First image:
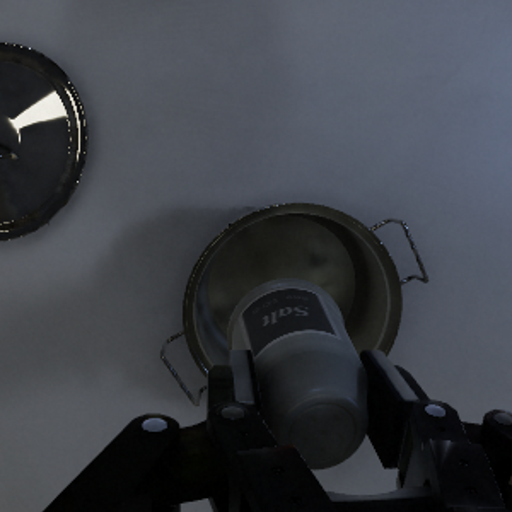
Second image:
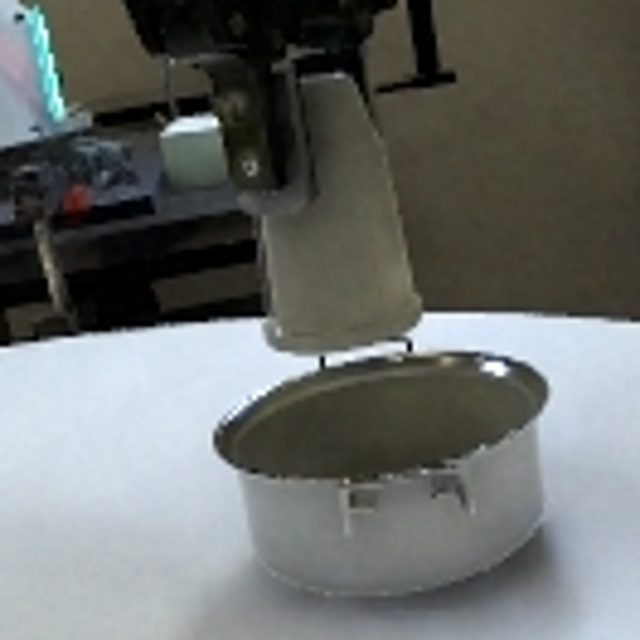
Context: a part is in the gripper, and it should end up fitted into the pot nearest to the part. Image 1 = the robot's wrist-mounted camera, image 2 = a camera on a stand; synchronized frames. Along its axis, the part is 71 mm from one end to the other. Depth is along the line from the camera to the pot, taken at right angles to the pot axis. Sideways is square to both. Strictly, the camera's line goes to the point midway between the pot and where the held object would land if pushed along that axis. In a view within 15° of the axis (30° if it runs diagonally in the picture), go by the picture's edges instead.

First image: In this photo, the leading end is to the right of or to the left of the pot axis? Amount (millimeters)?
7 mm left
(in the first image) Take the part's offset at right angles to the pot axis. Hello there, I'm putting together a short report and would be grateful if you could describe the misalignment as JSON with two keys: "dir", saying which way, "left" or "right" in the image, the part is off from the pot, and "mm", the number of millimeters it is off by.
{"dir": "left", "mm": 7}
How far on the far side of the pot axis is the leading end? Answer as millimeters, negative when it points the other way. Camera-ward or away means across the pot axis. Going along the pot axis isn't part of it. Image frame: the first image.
-6
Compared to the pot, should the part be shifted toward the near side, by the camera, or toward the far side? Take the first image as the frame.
Toward the far side, 6 mm.
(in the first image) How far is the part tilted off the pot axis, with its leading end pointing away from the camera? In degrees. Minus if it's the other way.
0
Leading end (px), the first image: x=285, y=333
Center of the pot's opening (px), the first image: x=295, y=315
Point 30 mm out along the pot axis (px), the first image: x=308, y=342
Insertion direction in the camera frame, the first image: [-0.01, -0.39, 0.92]
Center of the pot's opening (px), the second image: x=380, y=407
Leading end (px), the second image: x=344, y=328
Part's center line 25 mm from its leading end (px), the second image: x=330, y=244
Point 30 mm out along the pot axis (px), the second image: x=364, y=310
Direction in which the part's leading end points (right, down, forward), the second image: [0.16, 0.97, 0.21]
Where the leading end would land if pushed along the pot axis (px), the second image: x=359, y=419
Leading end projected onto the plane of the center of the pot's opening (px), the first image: x=276, y=310
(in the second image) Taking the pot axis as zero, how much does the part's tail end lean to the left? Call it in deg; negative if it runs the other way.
0
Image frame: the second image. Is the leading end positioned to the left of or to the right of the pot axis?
Left
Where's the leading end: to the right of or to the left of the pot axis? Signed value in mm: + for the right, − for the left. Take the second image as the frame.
-7
